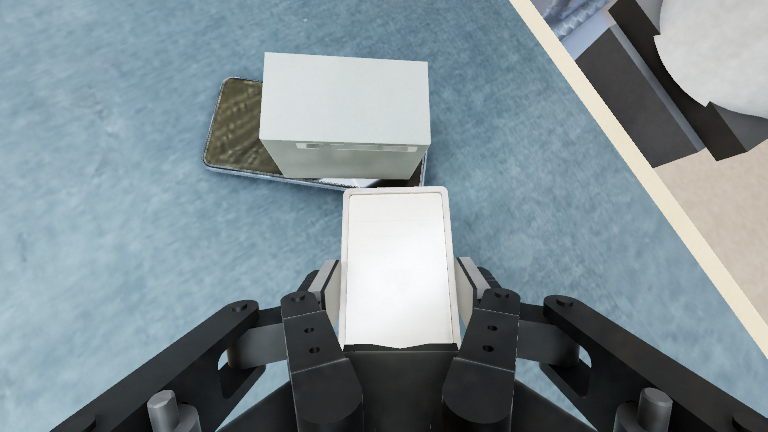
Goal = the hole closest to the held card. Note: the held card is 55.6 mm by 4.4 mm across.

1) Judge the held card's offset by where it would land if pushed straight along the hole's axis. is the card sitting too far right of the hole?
yes
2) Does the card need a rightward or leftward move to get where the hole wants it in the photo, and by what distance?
Leftward, 20 mm
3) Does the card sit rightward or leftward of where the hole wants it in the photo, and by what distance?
Rightward, 20 mm
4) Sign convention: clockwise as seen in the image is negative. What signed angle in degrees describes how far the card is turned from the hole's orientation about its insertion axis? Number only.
8
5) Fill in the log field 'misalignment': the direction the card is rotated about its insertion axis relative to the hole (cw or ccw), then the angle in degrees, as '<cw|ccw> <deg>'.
ccw 8
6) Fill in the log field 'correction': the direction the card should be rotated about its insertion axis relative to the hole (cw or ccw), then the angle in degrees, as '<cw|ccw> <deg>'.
cw 8
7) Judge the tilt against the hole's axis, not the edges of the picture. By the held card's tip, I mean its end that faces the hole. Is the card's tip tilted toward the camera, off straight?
No.
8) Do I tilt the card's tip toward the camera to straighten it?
Yes.
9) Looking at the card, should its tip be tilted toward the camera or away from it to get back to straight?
toward
